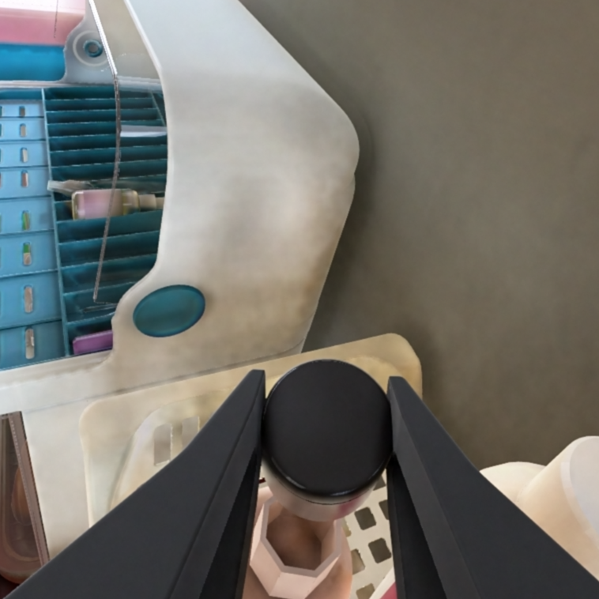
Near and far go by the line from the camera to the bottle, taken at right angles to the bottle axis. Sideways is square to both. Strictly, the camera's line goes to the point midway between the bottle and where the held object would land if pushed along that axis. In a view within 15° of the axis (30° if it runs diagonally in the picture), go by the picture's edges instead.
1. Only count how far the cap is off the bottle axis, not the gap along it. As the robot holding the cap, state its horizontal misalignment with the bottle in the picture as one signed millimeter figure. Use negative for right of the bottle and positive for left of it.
+3.5 mm

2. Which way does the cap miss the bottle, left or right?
left

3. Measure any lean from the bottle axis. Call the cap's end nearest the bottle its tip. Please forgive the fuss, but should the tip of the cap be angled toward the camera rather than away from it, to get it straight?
Yes

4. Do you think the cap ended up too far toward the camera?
No

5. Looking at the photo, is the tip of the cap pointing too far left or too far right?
It's pointing too far right.

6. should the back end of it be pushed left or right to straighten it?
right
